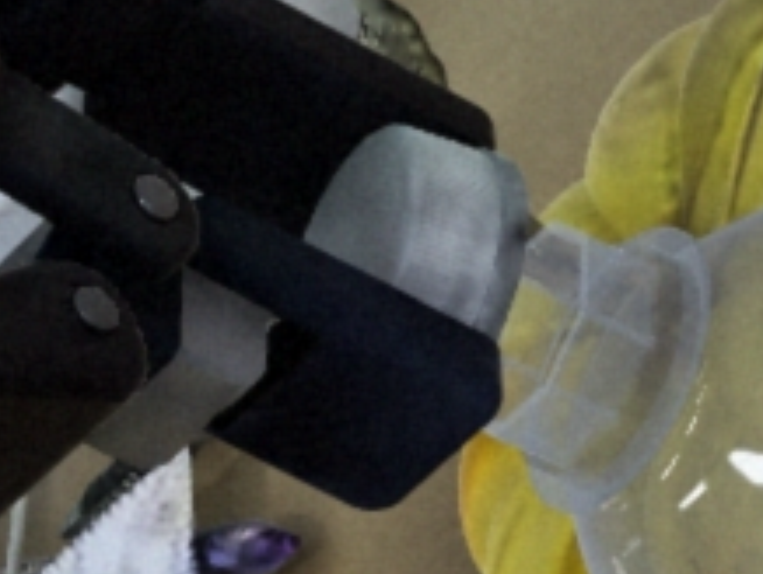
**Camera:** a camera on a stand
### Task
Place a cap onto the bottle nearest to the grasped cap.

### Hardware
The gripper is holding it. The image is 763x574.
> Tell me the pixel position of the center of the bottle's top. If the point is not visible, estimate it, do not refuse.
(524,327)

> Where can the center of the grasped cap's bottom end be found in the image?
(456,294)

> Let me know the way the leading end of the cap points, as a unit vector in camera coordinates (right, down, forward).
[0.87, 0.31, 0.37]

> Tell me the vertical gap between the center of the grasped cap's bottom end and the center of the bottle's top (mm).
7.9 mm

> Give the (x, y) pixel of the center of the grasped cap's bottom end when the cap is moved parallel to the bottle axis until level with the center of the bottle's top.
(522,324)

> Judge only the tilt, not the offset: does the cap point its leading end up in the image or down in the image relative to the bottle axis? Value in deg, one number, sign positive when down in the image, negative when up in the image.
-4

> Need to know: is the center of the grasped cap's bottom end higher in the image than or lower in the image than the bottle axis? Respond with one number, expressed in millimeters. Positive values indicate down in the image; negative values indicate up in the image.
-0.2

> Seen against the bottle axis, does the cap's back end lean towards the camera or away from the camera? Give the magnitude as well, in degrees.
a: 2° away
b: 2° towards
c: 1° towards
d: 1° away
a

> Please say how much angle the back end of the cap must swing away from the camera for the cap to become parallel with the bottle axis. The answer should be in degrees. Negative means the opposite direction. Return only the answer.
-2
